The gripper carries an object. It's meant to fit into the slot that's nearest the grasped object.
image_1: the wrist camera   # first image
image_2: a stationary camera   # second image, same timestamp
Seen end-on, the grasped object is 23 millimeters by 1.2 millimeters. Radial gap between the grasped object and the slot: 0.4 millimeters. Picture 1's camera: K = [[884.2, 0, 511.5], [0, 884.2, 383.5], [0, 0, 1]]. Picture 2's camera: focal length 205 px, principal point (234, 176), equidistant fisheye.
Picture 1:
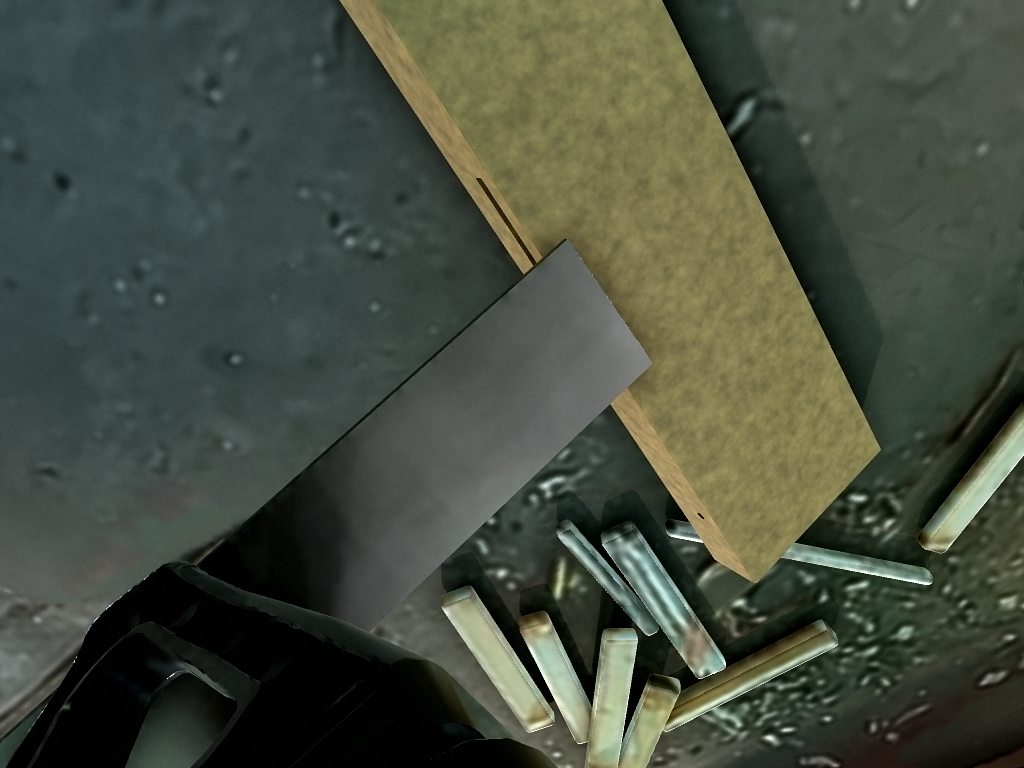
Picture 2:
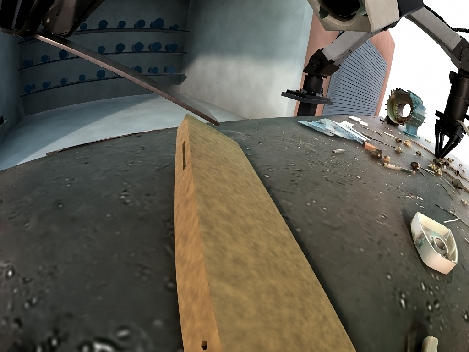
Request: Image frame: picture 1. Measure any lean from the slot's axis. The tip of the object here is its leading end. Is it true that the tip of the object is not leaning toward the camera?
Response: No
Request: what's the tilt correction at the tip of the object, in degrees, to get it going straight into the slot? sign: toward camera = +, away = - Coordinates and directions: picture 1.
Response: -2°
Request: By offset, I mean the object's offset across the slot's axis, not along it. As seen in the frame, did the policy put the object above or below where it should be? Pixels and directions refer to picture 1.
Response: Below
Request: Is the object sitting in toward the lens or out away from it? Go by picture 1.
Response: in
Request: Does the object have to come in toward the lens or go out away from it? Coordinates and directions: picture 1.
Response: out
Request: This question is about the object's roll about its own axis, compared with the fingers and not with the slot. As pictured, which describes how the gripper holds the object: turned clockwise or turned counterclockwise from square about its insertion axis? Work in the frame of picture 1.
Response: It's held turned counterclockwise from square.
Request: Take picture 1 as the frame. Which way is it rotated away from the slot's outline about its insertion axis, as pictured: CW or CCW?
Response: CCW
